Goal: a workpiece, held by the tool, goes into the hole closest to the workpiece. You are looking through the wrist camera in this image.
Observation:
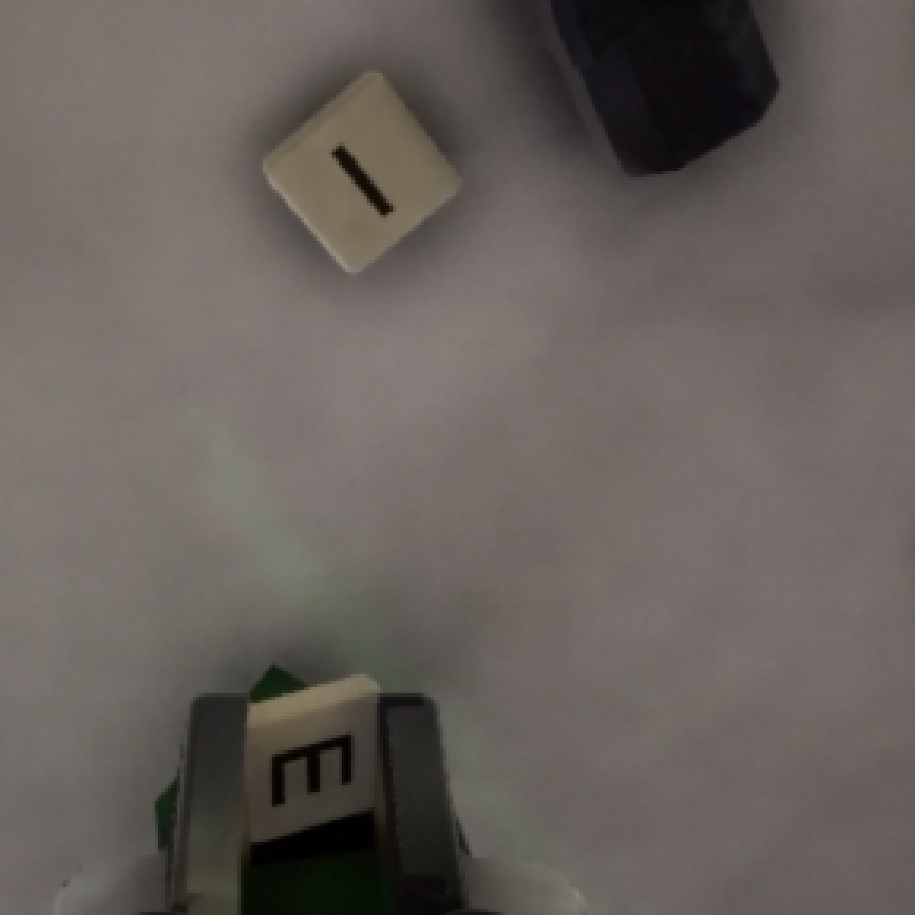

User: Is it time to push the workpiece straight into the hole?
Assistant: Not yet. Twist the workpiece 15° clockwise, as seen from its rear end. Then push it straight in.
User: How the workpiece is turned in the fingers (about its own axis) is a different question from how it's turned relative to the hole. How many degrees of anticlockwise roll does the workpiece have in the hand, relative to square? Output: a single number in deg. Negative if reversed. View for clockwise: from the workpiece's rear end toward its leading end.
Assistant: +23
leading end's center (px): [310, 816]
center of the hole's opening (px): [311, 838]
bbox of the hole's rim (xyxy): [231, 811, 393, 867]
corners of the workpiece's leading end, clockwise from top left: [236, 826], [368, 785], [384, 807], [249, 849]
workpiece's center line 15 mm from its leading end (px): [309, 723]
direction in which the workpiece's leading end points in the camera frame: [0.01, 0.88, 0.47]
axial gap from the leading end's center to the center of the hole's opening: 3.9 mm
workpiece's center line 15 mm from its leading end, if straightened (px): [307, 725]
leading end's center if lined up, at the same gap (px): [310, 816]
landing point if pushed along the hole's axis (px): [311, 839]
